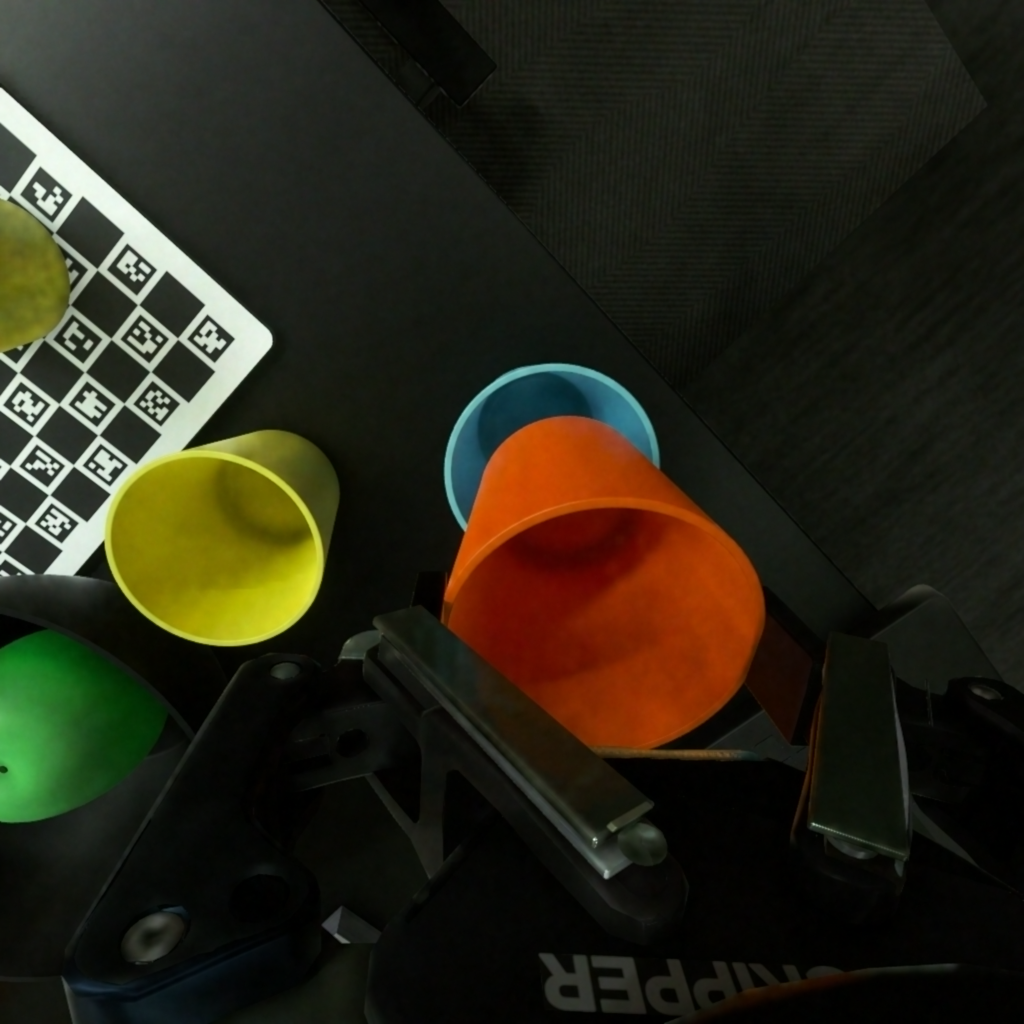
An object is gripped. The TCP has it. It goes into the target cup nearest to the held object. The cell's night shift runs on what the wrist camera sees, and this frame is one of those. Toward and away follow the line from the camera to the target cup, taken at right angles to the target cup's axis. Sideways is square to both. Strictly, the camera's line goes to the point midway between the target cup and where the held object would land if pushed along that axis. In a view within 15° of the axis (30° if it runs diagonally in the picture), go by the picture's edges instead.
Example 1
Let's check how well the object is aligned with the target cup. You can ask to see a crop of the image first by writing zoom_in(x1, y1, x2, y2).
zoom_in(340, 220, 820, 700)
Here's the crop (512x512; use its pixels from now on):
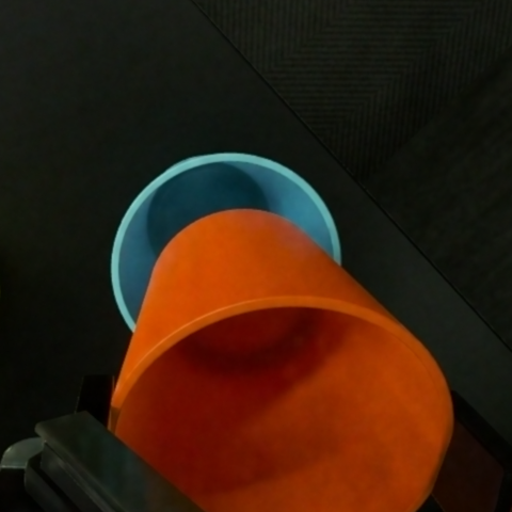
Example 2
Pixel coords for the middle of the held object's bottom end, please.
[238, 291]
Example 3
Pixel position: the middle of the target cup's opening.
[227, 270]
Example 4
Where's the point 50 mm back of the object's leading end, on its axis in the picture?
[259, 377]
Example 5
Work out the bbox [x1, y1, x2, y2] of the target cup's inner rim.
[119, 161, 333, 369]
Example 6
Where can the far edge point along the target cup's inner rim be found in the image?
[264, 362]
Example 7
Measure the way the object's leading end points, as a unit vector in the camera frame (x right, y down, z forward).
[-0.04, -0.47, 0.88]
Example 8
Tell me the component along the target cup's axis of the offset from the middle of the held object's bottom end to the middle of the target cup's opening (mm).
10.6 mm
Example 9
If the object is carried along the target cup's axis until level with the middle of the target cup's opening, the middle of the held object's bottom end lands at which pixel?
[234, 282]
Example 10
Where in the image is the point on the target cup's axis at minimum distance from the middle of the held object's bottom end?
[231, 279]
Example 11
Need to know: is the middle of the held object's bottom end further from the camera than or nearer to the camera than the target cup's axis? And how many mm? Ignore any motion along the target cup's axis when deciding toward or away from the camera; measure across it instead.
further, 4.8 mm
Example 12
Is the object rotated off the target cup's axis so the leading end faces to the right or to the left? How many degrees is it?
right, 4°
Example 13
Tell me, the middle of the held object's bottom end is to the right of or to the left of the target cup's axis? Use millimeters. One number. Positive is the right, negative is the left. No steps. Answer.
0.8
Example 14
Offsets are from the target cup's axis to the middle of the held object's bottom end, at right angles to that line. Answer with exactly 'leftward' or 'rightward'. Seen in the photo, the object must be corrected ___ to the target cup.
leftward
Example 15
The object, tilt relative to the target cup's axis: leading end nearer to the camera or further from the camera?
nearer
